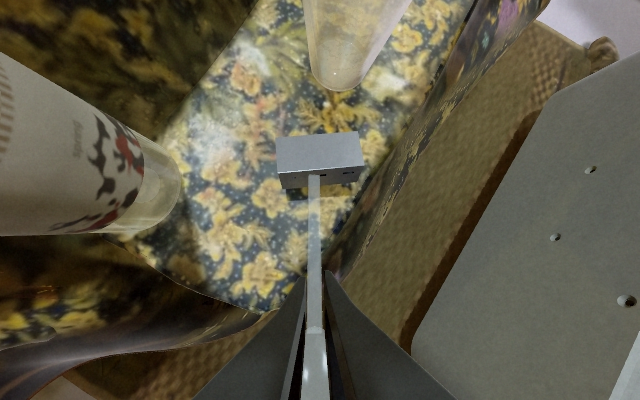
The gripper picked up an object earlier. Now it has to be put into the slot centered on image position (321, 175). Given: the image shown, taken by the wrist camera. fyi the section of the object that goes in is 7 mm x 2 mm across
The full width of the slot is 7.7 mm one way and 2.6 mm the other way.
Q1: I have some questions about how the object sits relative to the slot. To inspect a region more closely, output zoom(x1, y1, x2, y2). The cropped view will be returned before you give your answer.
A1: zoom(270, 140, 370, 240)
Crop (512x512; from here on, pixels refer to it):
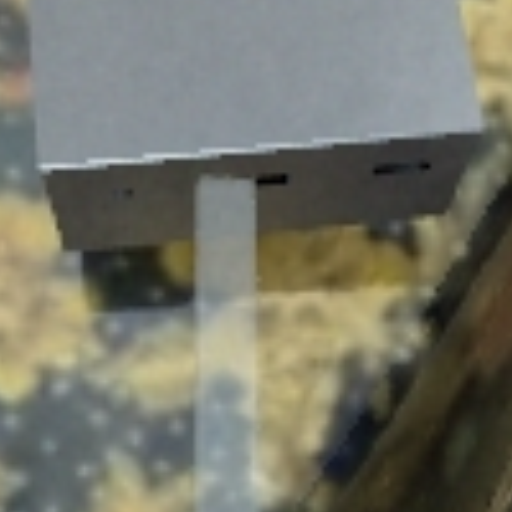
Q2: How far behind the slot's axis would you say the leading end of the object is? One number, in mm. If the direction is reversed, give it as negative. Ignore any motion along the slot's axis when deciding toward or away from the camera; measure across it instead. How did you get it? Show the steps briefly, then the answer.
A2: Leading end at (226, 180), slot at (262, 181)
Gap along the axis ≈ 2.9 mm
Pushed straight in, it lands at (223, 158)
Its miss has a component of 27.2 px toward the viewer
Scale that way ≈ 3.56 px/mm
Offset = 27.2 / 3.56 = 7.6 mm
So: -7.6
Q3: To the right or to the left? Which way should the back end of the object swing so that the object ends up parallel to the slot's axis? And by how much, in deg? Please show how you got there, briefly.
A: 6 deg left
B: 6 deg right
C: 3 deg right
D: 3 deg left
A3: Leading end at (226, 180)
30 mm back along its center line: (227, 408)
If it were straight, that would be at (256, 420)
The difference has a component of 25.9 px to the left
At about 9.06 px/mm, that's 25.9 / 9.06 = 2.9 mm
Its back end leans asin(2.9 / 30) = 6° that way, so its leading end points to the right
So: B
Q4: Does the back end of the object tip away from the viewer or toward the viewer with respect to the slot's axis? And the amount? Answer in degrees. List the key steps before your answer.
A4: If it were straight, the object would be seen about 64° from end-on
It's seen about 55° from end-on
Its back end leans 64 - 55 = 9° toward the viewer, so its leading end points away from the viewer
So: Toward, 9 deg
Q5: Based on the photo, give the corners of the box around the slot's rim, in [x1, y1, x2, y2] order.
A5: [232, 174, 292, 187]
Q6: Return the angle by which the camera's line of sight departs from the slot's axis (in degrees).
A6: 65 deg
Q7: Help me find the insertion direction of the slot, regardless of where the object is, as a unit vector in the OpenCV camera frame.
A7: [-0.12, -0.93, 0.33]
